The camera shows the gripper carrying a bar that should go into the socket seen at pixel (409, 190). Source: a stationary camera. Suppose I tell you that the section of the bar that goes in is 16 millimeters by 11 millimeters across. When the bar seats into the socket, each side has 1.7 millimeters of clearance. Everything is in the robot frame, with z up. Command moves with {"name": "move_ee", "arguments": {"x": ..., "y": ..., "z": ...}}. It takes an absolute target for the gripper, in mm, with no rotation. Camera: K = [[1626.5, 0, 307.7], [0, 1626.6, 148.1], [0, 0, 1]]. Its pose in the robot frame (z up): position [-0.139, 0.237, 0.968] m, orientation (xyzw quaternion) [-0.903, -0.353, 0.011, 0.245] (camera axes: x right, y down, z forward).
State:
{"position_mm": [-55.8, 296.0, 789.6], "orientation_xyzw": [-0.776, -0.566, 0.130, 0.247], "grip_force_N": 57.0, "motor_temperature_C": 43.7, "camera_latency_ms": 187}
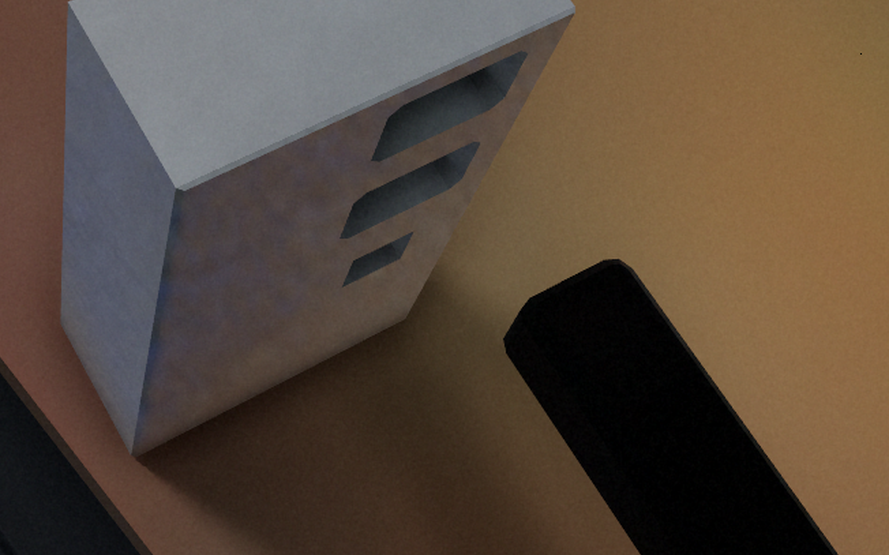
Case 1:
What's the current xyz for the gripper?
[-55.8, 296.0, 789.6]
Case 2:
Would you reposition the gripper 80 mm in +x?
{"name": "move_ee", "arguments": {"x": 24.2, "y": 296.0, "z": 789.6}}
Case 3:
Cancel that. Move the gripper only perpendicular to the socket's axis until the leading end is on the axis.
{"name": "move_ee", "arguments": {"x": -57.1, "y": 292.2, "z": 778.4}}
